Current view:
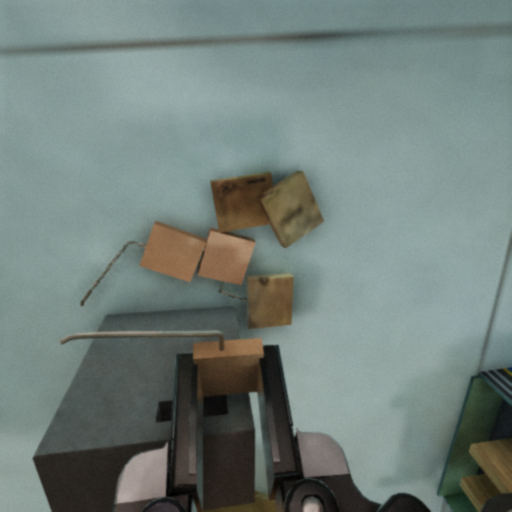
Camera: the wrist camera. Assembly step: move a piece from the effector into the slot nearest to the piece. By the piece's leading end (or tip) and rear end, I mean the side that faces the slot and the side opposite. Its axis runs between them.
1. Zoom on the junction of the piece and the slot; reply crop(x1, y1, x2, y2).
crop(70, 232, 350, 512)
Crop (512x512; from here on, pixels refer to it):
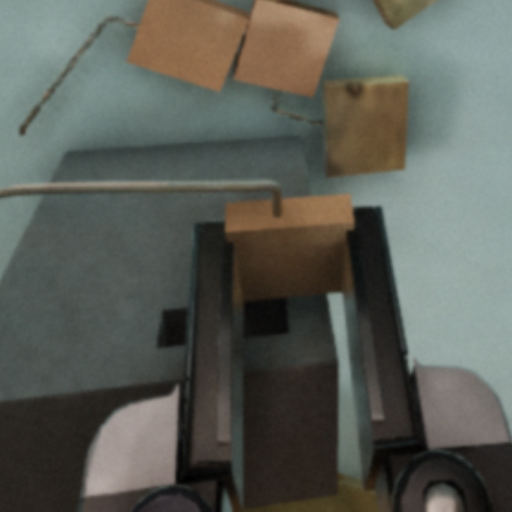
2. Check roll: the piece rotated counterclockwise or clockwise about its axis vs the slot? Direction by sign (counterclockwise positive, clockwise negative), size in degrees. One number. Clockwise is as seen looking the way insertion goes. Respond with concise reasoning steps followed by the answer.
Across its leading end, its midline runs from [236, 287] to [345, 278]
Matched to the slot, that would run from [236, 289] to [345, 276]
So it's rolled about 2° clockwise
So: -2
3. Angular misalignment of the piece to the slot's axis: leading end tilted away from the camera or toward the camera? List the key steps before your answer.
If it were straight, the piece would be seen about 46° from end-on
It's seen about 26° from end-on
Its rear end leans 46 - 26 = 20° toward the camera, so its leading end points away from the camera
So: Away
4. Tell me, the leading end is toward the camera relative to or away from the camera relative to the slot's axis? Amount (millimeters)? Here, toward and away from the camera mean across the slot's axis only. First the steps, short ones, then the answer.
Leading end at [291, 282], slot at [224, 321]
Gap along the axis ≈ 6.5 mm
Pushed straight in, it lands at [292, 308]
Its miss has a component of 4.6 px away from the camera
Scale that way ≈ 4.05 px/mm
Offset = 4.6 / 4.05 = 1.1 mm
So: Away, 1.1 mm
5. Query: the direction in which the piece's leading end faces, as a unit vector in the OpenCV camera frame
[-0.04, 0.74, 0.67]
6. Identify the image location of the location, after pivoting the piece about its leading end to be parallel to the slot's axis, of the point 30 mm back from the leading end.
[288, 149]
